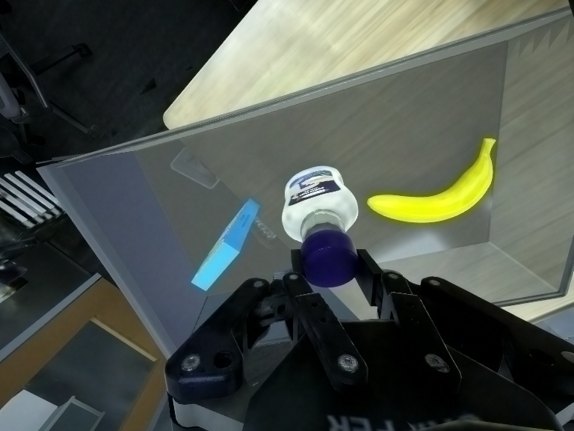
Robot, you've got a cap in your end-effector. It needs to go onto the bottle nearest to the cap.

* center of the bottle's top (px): (324, 240)
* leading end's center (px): (326, 251)
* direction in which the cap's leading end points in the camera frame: [-0.01, -0.58, 0.81]
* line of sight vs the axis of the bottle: 32°
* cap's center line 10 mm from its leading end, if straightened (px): (328, 259)
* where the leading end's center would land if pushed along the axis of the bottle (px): (323, 238)
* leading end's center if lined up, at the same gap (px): (327, 253)
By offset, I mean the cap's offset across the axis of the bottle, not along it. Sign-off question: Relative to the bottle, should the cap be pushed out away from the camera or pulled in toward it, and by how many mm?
Out away from the camera, 2.0 mm
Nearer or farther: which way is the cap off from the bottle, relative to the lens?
Nearer
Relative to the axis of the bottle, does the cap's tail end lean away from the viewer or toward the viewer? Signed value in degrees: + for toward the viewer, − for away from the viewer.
-11
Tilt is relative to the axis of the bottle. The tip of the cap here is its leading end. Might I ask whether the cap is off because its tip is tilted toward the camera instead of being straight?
Yes
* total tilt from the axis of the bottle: 11°
